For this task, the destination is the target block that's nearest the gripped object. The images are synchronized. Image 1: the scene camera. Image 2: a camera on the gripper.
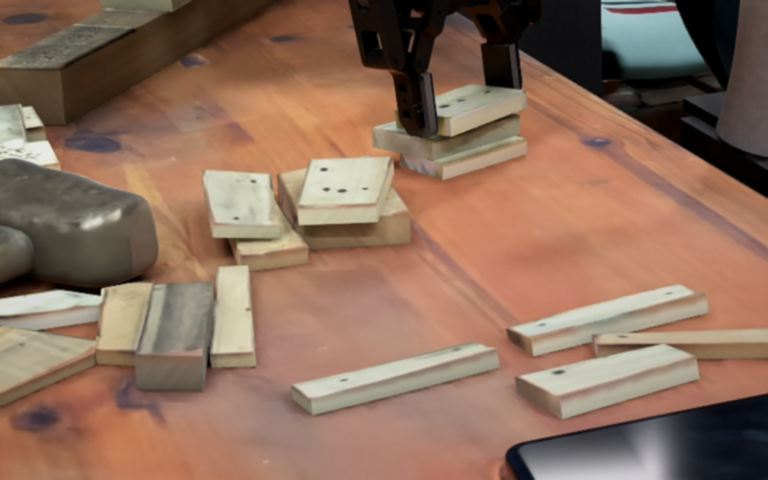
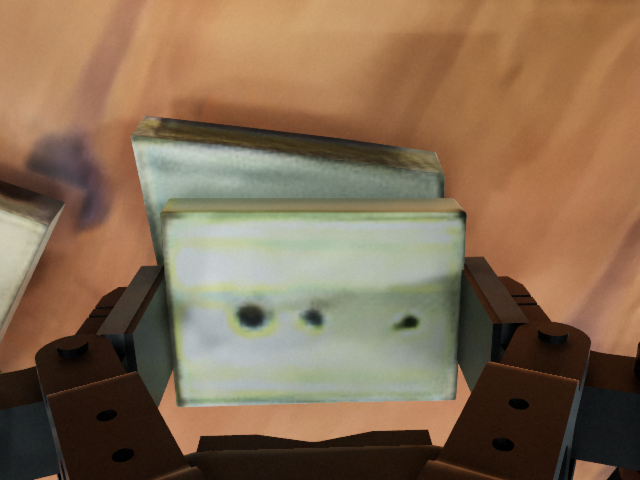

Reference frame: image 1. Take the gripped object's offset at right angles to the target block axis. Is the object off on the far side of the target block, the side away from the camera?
No
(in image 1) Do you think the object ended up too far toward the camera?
Yes
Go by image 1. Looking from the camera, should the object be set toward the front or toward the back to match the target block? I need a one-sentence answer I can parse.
It should be set toward the back.
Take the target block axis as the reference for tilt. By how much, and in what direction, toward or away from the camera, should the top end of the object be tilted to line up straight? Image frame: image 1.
2° toward the camera
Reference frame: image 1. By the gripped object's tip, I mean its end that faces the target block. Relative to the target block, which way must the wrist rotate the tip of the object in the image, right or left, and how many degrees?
Left, 4 degrees
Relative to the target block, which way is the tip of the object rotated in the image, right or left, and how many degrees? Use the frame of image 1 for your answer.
Right, 4 degrees
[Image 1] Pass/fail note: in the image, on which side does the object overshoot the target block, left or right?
Right
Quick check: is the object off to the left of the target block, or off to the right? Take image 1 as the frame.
It's off to the right.
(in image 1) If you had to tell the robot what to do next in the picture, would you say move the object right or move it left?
I'd say move it left.
